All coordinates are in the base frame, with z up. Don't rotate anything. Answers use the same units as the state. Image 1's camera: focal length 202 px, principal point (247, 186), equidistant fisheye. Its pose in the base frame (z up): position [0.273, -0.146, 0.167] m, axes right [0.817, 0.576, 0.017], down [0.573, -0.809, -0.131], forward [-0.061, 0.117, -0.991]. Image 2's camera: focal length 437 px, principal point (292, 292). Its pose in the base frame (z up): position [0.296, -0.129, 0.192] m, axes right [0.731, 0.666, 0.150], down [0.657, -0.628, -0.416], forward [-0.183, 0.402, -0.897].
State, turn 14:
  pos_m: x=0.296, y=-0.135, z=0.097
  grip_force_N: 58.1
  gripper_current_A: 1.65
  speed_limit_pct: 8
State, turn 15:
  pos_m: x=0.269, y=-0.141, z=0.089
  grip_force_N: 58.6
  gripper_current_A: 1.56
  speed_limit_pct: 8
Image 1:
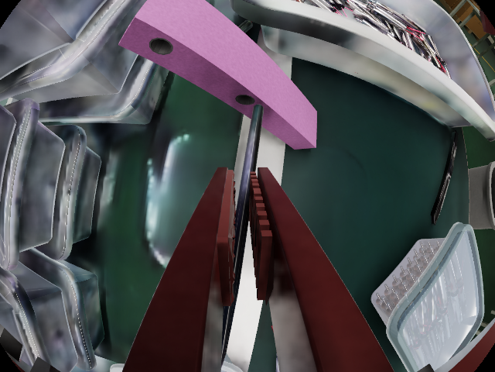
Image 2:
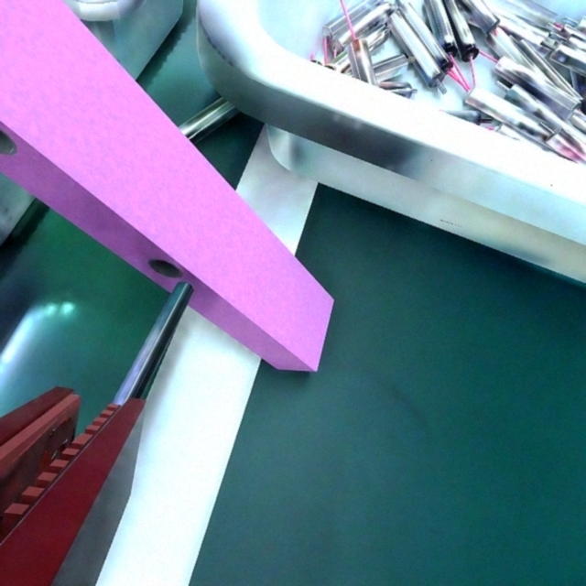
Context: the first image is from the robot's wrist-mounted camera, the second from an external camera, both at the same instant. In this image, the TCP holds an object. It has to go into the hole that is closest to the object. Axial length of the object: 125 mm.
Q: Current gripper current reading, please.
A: 1.56 A

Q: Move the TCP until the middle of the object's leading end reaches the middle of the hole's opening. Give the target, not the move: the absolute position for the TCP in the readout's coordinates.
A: x=0.261, y=-0.142, z=0.089

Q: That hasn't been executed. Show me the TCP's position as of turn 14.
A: x=0.296, y=-0.135, z=0.097
